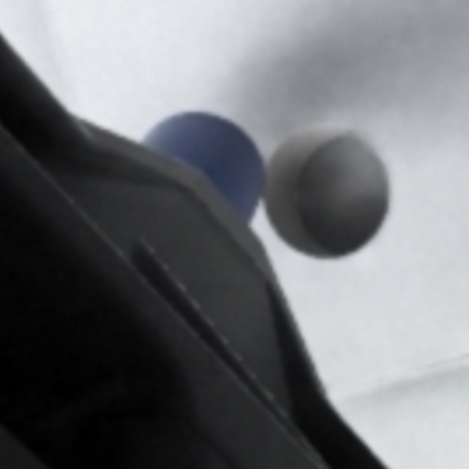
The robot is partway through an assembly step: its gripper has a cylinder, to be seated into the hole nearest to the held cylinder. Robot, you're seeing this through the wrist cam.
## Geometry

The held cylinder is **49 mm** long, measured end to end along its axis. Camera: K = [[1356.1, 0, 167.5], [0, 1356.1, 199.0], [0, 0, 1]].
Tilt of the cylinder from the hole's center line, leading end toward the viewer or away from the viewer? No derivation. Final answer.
away

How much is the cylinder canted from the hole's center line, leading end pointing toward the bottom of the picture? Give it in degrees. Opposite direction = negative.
-18

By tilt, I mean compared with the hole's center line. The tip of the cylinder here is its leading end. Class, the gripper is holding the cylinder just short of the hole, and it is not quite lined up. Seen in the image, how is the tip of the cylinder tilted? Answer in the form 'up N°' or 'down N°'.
up 18°

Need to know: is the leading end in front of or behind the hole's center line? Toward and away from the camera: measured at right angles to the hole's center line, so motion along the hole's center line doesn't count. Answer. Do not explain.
behind

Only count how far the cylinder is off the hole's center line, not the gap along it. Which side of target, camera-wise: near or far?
Far.
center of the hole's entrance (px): (324, 191)
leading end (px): (199, 173)
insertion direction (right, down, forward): [0.40, 0.02, 0.92]
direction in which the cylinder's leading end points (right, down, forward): [0.20, -0.30, 0.93]
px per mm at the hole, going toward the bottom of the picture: 7.9
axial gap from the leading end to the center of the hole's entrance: 14.6 mm
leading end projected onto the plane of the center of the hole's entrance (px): (241, 177)
